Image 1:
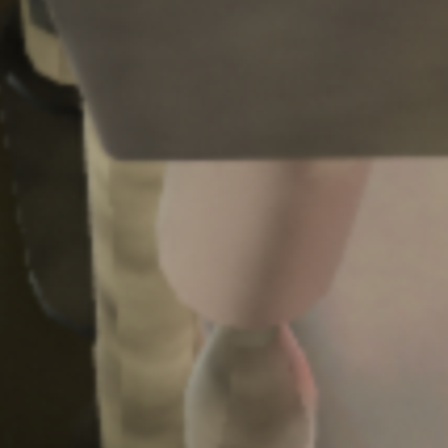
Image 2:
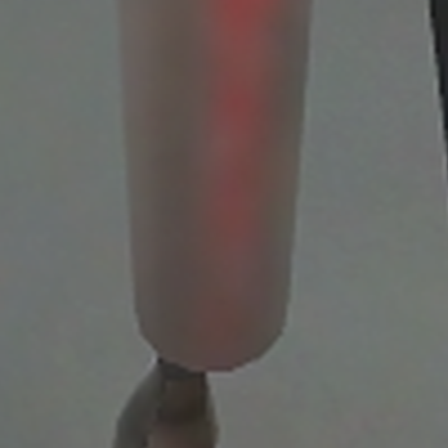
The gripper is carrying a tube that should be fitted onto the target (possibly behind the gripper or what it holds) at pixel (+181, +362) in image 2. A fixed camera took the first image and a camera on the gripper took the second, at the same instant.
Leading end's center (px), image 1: [250, 240]
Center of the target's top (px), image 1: [251, 320]
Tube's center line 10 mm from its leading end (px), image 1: [263, 186]
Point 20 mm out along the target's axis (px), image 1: [252, 187]
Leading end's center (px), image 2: [211, 306]
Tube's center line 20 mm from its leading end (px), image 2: [212, 176]
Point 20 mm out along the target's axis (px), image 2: [206, 230]
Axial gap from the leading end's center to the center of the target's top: 9.2 mm
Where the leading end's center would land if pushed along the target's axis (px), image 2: [199, 362]
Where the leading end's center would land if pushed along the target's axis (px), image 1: [249, 299]
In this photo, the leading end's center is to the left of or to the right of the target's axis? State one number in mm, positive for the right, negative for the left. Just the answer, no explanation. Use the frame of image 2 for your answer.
+1.5
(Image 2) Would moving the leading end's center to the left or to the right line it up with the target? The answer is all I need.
Left
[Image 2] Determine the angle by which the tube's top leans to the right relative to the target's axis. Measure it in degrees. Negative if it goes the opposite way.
-5
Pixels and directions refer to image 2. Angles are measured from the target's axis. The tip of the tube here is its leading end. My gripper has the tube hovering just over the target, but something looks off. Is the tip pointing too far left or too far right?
Too far right.
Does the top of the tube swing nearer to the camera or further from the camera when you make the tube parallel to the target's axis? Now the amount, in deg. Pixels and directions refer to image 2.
Further, 5 degrees
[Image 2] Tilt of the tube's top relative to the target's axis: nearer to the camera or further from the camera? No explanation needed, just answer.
Nearer
